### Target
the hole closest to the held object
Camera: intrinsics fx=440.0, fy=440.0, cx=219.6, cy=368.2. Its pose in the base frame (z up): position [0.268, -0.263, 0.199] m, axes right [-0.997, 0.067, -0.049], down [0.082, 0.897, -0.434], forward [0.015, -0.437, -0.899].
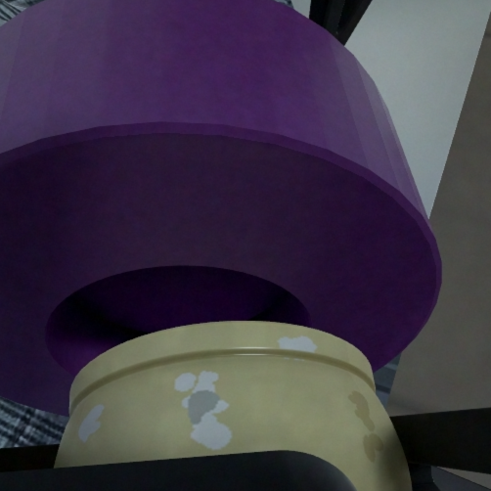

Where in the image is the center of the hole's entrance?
(182, 349)
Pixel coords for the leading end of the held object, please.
(221, 395)
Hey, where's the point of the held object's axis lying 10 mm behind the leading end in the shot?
(225, 434)
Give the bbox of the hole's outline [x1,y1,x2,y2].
[44, 265, 312, 398]
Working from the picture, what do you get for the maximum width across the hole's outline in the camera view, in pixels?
268
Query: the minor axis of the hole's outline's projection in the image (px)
132
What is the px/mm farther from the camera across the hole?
1.6
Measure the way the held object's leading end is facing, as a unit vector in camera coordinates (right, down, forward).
[-0.07, -0.90, 0.44]
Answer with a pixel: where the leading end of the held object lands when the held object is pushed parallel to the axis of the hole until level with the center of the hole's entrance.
(216, 317)
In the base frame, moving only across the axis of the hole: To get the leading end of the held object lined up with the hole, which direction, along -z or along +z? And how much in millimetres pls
16.3 mm -z
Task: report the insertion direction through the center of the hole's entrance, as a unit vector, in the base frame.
[0.00, -1.00, 0.00]
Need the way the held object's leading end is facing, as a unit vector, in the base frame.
[0.00, -1.00, 0.00]
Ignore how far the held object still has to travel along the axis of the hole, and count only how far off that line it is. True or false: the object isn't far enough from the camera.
True
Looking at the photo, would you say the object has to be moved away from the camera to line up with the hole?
Yes
